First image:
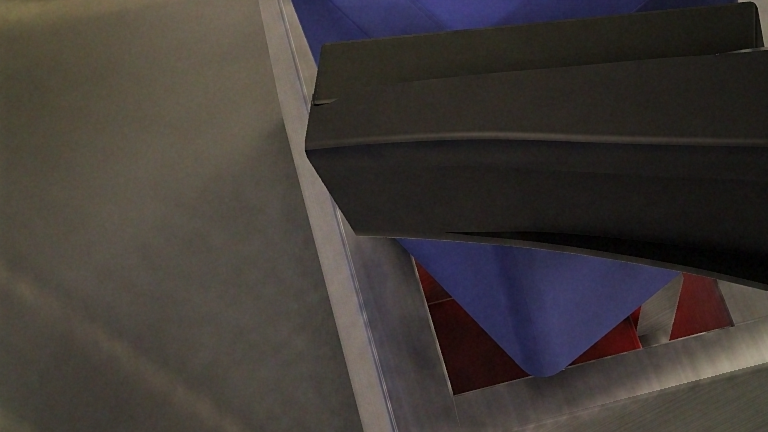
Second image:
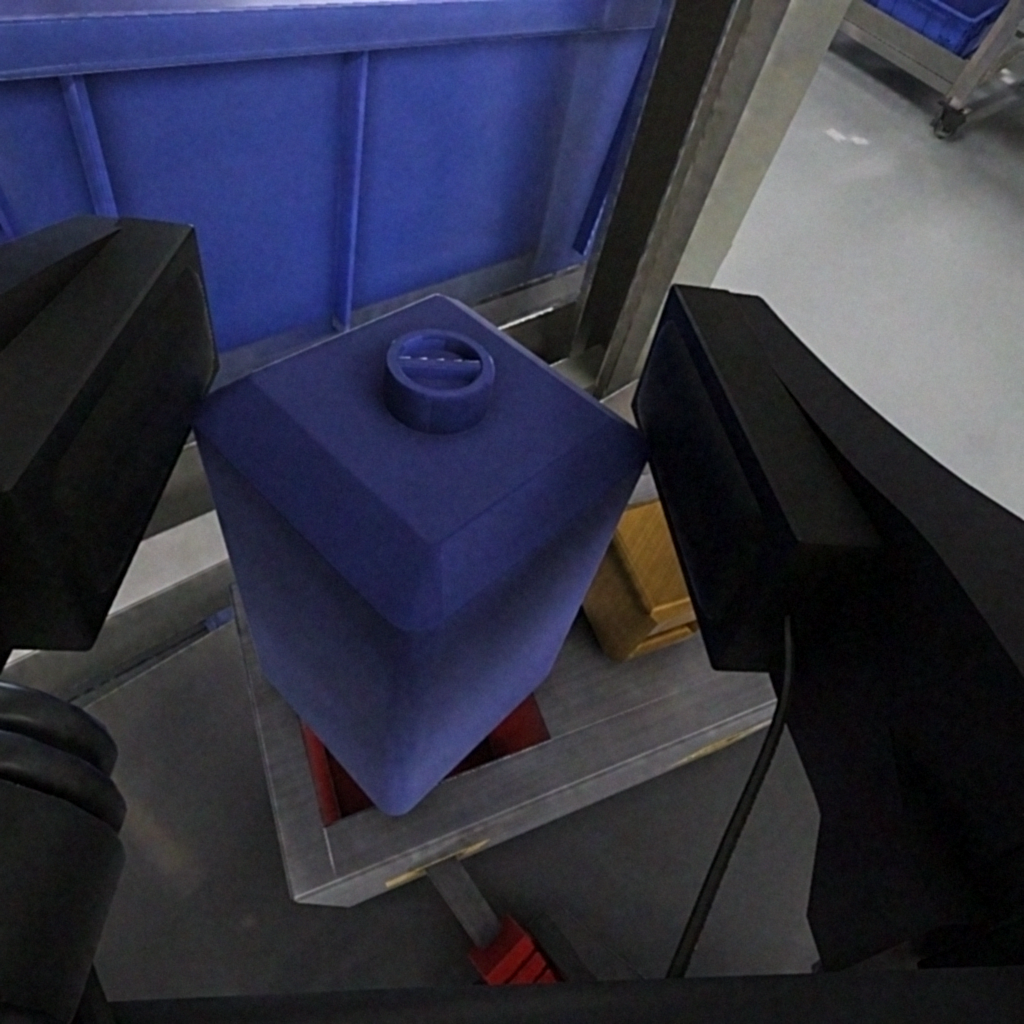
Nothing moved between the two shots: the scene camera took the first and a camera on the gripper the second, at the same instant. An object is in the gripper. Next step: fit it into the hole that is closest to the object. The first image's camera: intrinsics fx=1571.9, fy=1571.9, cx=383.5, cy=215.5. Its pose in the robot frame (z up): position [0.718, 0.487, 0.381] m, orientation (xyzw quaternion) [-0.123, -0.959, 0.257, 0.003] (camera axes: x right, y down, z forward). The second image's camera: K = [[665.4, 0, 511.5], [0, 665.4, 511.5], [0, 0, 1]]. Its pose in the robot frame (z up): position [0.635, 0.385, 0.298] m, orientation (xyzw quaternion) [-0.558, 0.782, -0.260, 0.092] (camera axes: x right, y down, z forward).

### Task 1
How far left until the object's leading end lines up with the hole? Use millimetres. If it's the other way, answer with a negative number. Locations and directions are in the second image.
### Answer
-0.3
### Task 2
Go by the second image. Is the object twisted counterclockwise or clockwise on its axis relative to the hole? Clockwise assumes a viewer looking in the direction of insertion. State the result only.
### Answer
Counterclockwise
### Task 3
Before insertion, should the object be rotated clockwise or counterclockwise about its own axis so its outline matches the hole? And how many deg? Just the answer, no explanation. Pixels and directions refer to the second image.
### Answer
24 degrees clockwise
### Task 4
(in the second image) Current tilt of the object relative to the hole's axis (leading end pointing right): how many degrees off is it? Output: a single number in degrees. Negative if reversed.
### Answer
-1
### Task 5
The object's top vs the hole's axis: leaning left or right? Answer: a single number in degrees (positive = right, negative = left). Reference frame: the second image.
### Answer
1
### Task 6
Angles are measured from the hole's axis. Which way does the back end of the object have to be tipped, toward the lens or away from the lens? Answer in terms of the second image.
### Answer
Toward the lens
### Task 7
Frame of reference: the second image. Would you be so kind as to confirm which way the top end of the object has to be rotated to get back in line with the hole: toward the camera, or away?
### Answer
Toward
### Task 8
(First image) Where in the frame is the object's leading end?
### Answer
(551, 211)
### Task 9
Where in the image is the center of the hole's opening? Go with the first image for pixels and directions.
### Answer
(549, 231)
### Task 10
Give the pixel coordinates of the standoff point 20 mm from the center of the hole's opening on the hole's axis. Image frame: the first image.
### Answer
(553, 167)
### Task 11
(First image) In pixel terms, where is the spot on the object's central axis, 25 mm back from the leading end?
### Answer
(533, 121)
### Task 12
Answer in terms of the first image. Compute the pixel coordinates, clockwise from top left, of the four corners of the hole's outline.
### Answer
(379, 144), (636, 83), (733, 325), (452, 395)
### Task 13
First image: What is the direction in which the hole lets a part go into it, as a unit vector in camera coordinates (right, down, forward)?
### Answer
[0.06, 0.49, 0.87]
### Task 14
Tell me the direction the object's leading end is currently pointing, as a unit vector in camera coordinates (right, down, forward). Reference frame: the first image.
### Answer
[0.19, 0.52, 0.83]
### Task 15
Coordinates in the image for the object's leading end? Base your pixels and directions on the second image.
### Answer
(409, 664)
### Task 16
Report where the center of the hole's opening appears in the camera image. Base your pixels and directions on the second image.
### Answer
(410, 675)
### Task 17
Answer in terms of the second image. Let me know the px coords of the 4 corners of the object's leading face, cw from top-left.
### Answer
(251, 660), (421, 543), (556, 668), (393, 826)
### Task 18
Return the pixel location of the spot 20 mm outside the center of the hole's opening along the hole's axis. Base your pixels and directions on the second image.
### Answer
(412, 643)
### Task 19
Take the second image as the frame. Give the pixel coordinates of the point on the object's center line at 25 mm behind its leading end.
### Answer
(415, 601)
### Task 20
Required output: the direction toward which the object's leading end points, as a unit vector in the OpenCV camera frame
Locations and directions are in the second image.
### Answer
[-0.16, 0.62, 0.76]
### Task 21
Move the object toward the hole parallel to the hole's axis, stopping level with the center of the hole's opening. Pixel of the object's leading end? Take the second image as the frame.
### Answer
(409, 675)
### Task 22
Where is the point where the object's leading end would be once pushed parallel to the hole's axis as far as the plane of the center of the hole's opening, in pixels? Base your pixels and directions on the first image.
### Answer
(549, 233)
